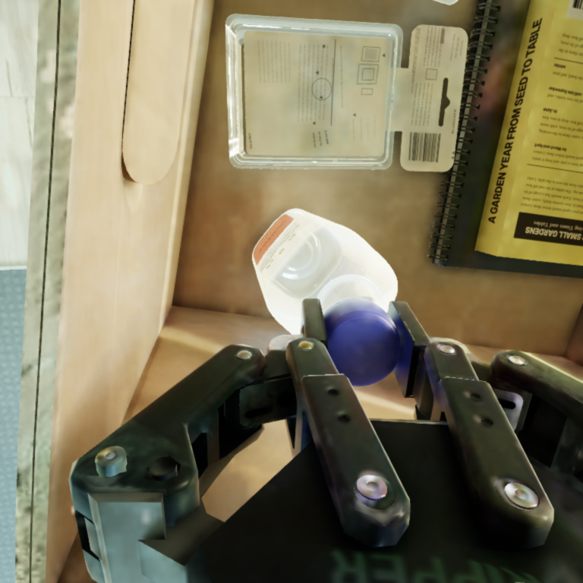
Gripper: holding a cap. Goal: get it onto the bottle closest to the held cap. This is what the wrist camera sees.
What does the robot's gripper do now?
Tilt the cap's tail end 9 degrees right and 3 degrees down in the image, pivoting on its leading end. Move the cap 6 mm right. Then push it straight on.
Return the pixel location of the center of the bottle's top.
(361, 322)
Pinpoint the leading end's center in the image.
(352, 331)
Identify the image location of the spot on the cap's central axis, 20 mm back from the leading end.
(360, 349)
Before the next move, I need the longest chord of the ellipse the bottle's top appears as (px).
54 px
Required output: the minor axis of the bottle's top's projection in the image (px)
49 px
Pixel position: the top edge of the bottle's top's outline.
(362, 296)
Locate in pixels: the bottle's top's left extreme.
(335, 323)
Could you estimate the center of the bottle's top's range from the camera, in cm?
18.0 cm
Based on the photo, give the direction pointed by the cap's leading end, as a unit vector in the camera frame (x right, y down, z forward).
[0.00, -0.22, 0.98]
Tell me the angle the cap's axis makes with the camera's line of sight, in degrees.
20 degrees
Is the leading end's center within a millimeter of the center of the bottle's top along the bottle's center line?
no
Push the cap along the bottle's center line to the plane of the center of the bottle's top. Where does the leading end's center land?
(347, 325)
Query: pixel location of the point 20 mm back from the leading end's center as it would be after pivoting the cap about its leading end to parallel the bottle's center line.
(368, 351)
